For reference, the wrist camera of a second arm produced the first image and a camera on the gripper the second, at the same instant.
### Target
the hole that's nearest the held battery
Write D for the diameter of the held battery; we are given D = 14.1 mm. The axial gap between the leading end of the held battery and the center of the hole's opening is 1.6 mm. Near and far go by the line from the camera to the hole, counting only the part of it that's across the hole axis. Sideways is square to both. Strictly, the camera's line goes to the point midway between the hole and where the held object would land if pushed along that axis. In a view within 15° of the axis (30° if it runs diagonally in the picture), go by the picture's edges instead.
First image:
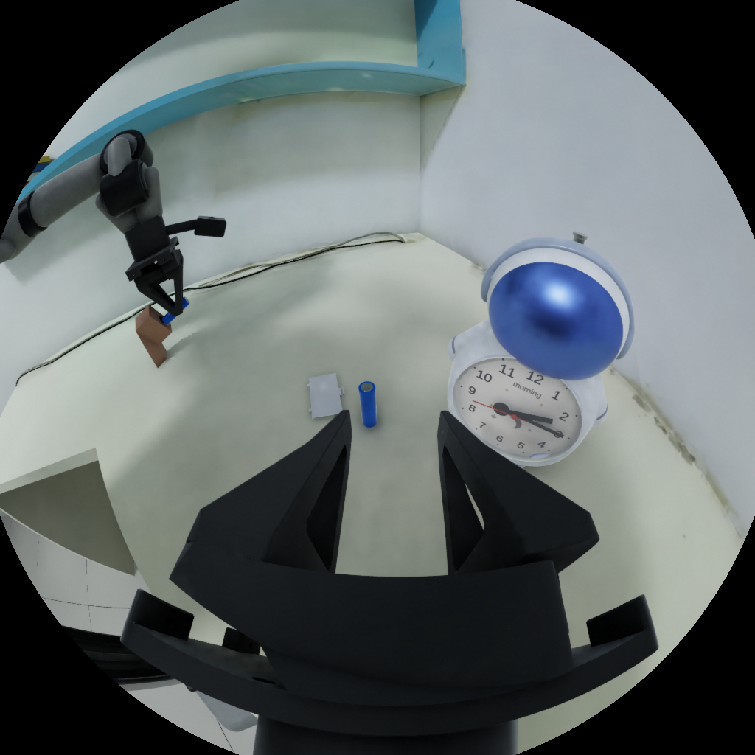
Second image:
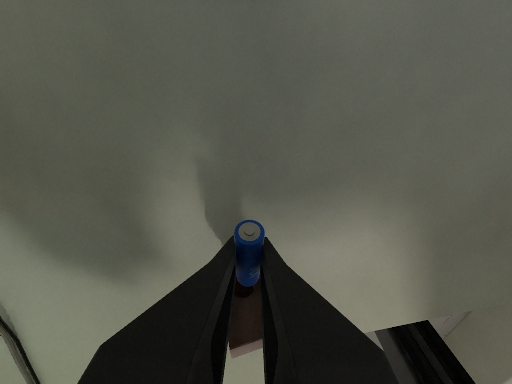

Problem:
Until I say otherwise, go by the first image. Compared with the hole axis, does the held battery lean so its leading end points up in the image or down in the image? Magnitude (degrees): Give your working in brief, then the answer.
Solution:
Leading end at (164, 321)
50 mm back along its center line: (187, 299)
If it were straight, that would be at (187, 299)
The difference has a component of 0.3 px up in the image
At about 0.64 px/mm, that's 0.3 / 0.64 = 0.5 mm
Its back end leans asin(0.5 / 50) = 1° that way, so its leading end points down in the image
=> 1 degree down
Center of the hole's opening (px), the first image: (162, 319)
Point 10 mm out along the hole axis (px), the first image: (166, 315)
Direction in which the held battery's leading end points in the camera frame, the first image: [-0.79, 0.60, -0.09]
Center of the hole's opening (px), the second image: (242, 284)
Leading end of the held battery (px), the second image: (247, 275)
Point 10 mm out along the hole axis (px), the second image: (242, 277)
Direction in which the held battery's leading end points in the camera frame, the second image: [-0.04, 0.70, 0.72]
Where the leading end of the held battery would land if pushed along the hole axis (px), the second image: (247, 276)
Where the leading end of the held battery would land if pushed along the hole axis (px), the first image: (164, 322)
